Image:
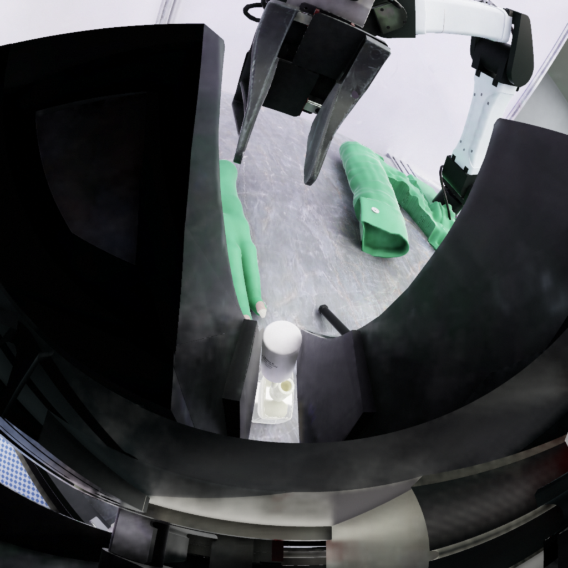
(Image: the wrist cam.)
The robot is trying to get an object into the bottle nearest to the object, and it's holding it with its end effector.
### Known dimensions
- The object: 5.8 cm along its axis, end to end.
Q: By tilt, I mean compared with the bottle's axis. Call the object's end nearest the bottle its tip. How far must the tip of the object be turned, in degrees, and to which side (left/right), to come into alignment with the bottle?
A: 16.2 degrees, left

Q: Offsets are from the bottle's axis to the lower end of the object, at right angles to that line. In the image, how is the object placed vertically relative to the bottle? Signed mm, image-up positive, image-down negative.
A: -2 mm

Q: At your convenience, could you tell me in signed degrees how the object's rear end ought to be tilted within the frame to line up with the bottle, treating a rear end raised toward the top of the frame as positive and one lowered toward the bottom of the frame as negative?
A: -1.7°

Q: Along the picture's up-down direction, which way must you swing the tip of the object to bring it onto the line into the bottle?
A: Upward

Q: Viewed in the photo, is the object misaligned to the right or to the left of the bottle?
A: Left

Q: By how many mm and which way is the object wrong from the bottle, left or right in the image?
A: 8 mm left
